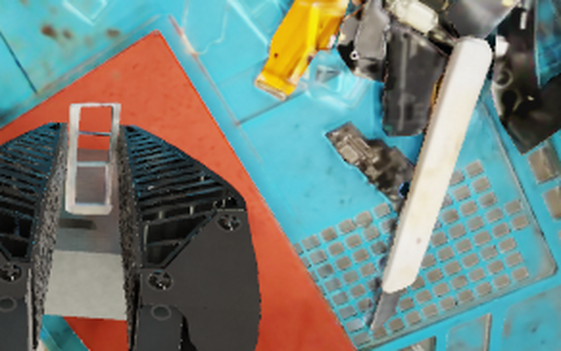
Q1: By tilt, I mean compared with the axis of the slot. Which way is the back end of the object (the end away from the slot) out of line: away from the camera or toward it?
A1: Toward it
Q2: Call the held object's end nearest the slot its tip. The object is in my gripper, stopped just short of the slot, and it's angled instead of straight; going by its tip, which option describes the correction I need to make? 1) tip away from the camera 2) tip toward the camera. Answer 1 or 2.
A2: 2
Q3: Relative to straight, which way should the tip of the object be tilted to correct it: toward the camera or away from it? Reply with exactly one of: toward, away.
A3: toward
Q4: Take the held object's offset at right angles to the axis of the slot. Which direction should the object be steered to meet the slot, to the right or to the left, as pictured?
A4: It should be steered to the left.
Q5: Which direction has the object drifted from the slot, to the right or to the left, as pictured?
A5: It has drifted to the right.
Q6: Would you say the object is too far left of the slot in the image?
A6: No
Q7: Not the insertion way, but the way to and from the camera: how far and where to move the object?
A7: 6 mm farther from the camera
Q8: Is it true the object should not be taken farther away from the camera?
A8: No
